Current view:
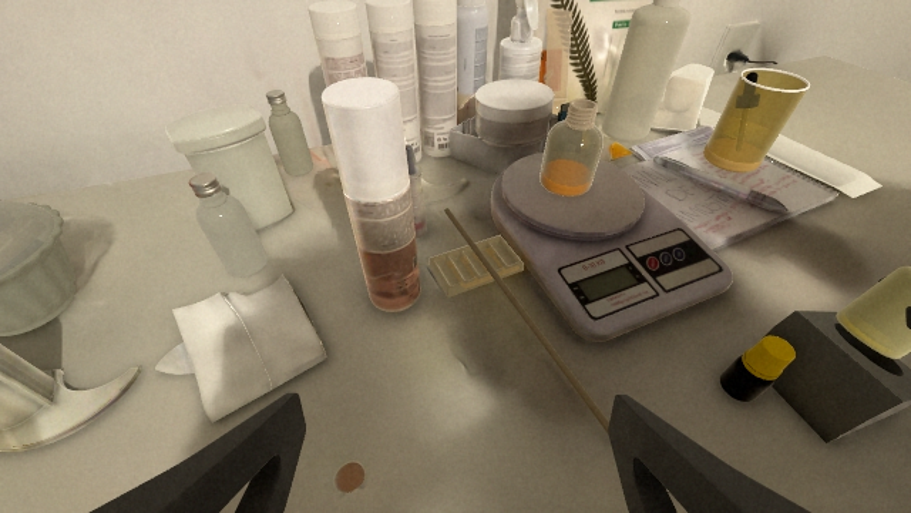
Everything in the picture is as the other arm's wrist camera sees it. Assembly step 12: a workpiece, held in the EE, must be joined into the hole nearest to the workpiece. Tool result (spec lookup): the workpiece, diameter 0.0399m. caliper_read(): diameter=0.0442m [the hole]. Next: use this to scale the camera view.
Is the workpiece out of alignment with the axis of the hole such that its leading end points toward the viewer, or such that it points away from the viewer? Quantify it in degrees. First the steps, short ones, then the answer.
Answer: If it were straight, the workpiece would be seen about 77° from end-on
It's seen about 78° from end-on
Its tail end leans 78 - 77 = 1° away from the viewer, so its leading end points toward the viewer
Final answer: 1° toward
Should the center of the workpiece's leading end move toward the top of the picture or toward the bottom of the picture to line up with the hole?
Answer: Down
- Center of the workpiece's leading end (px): (864, 336)
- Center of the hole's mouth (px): (867, 348)
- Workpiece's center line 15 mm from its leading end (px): (885, 322)
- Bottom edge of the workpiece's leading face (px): (896, 359)
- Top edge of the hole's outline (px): (835, 323)
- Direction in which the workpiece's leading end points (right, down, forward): [-0.38, 0.75, 0.55]
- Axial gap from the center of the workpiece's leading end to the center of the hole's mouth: 5.2 mm
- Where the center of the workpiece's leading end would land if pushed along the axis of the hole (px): (857, 340)
